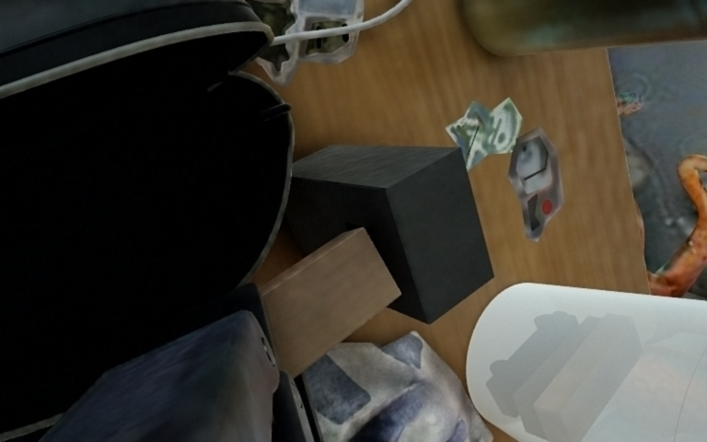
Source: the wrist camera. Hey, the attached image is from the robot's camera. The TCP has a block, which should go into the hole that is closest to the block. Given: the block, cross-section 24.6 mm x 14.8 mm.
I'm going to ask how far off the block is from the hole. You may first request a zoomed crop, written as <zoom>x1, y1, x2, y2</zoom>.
<zoom>170, 110, 470, 410</zoom>
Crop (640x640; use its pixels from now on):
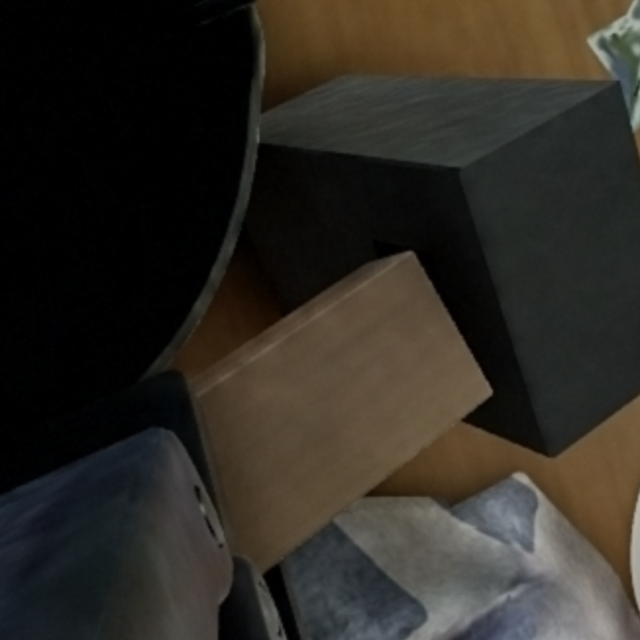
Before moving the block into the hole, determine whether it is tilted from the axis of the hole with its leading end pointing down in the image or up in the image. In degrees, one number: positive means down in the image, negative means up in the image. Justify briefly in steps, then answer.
Leading end at (430, 325)
30 mm back along its center line: (273, 438)
If it were straight, that would be at (266, 428)
The difference has a component of 12.2 px down in the image
At about 7.23 px/mm, that's 12.2 / 7.23 = 1.7 mm
Its tail end leans asin(1.7 / 30) = 3° that way, so its leading end points up in the image
So: -3
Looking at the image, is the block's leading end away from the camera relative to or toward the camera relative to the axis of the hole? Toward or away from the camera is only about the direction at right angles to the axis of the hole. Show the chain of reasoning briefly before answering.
Leading end at (430, 325), hole at (425, 320)
Gap along the axis ≈ 6.9 mm
Pushed straight in, it lands at (464, 304)
Its miss has a component of 41.2 px toward the camera
Scale that way ≈ 2.9 px/mm
Offset = 41.2 / 2.9 = 14.2 mm
So: toward
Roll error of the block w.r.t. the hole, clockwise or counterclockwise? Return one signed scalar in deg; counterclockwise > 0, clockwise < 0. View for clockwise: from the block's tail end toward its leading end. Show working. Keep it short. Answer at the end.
Across its leading end, its midline runs from (389, 255) to (469, 394)
Matched to the hole, that would run from (402, 255) to (456, 392)
So it's rolled about 16° counterclockwise
So: 16
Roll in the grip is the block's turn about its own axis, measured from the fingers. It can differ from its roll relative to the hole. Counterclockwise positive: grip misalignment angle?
+27°
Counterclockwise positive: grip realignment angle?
-27°
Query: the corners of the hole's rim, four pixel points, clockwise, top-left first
(370, 239), (432, 253), (482, 403), (420, 379)
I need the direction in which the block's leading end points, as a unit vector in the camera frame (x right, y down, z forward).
[0.74, -0.48, 0.47]
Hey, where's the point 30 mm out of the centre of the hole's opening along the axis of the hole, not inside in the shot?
(276, 413)
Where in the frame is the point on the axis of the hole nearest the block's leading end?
(393, 340)
